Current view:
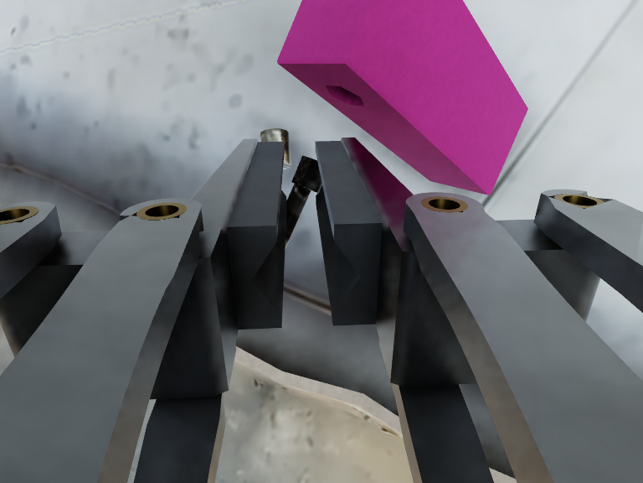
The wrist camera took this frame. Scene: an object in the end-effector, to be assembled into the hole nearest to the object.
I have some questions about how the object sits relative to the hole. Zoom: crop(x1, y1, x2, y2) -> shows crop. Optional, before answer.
crop(220, 50, 460, 290)
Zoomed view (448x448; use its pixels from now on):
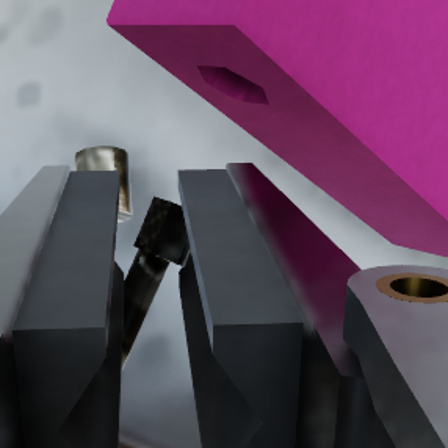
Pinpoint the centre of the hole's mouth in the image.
(233, 85)
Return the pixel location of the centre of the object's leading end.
(180, 207)
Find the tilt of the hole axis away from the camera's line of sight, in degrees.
73
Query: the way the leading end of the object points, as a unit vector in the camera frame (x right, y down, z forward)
[0.40, -0.91, -0.08]
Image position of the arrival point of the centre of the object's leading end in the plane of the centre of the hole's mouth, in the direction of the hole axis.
(230, 88)
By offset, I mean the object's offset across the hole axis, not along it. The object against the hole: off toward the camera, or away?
away
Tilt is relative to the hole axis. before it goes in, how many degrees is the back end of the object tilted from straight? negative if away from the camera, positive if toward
-3°
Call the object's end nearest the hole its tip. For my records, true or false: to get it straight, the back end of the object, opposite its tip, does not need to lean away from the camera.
True
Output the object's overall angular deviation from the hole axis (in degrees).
3
